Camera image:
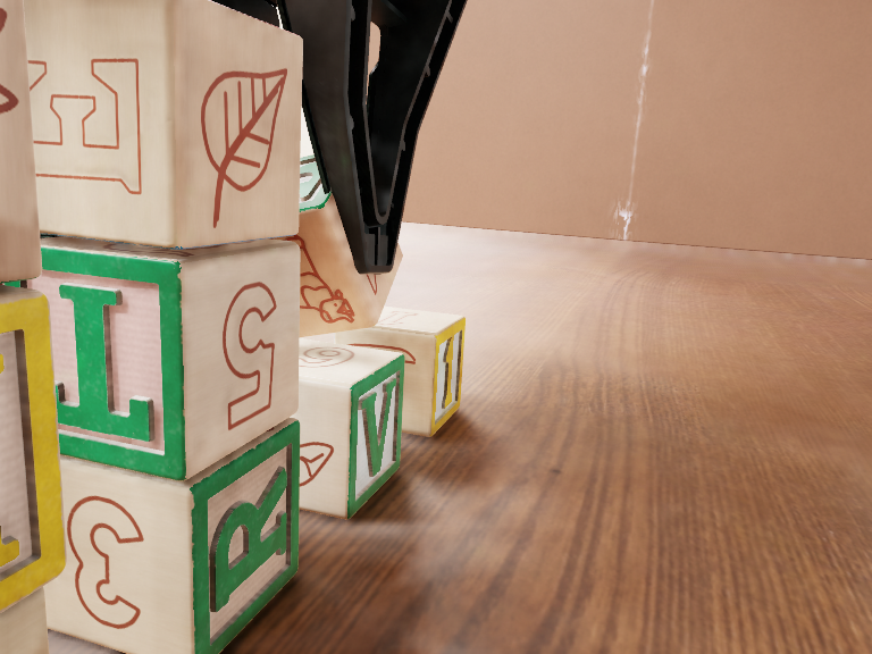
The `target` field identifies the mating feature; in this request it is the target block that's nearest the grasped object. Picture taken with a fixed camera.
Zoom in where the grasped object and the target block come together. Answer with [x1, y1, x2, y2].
[90, 70, 470, 450]
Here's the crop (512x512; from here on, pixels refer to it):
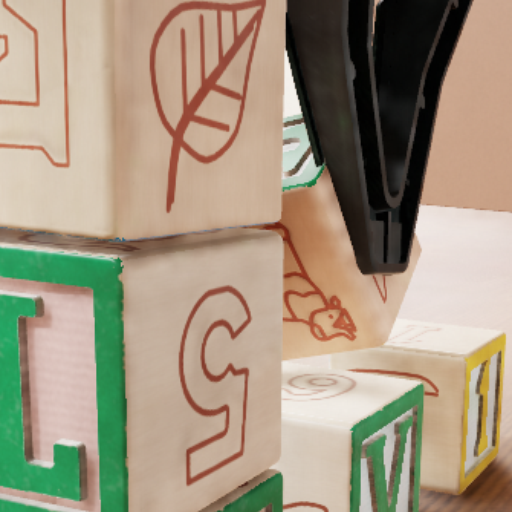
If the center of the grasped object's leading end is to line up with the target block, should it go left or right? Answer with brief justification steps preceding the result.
Bottom at [329, 306], target block at [310, 388]
Gap along the axis ≈ 11.6 mm
Pushed straight on, it lands at [328, 370]
Its miss has a component of 16.9 px right
Scale that way ≈ 5.86 px/mm
Offset = 16.9 / 5.86 = 2.9 mm
Answer: left
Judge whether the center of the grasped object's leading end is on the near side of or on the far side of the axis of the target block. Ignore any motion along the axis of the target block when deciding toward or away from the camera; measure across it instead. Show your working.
Bottom at [329, 306], target block at [310, 388]
Gap along the axis ≈ 11.6 mm
Pushed straight on, it lands at [328, 370]
Its miss has a component of 17.7 px to the far side
Scale that way ≈ 1.5 px/mm
Offset = 17.7 / 1.5 = 11.8 mm
Answer: far side
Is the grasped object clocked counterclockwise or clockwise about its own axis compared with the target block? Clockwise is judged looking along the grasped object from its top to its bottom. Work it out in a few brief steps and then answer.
Across its bottom, its midline runs from [255, 318] to [407, 294]
Matched to the target block, that would run from [258, 313] to [405, 299]
So it's rolled about 6° counterclockwise
Answer: counterclockwise
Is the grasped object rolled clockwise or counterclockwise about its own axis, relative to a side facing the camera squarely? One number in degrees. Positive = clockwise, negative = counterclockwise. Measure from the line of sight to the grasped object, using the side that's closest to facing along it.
30
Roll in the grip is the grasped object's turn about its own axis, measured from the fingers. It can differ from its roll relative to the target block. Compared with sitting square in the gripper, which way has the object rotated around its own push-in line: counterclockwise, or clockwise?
It has rotated counterclockwise, by 3 degrees.
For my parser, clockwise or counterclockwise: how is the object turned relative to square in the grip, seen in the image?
counterclockwise
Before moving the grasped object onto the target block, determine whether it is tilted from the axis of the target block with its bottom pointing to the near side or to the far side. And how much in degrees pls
far side, 20°
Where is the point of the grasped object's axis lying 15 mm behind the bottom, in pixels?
[295, 234]
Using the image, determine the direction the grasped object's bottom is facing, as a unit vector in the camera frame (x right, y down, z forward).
[0.29, 0.78, 0.56]
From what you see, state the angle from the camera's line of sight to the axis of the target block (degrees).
74°
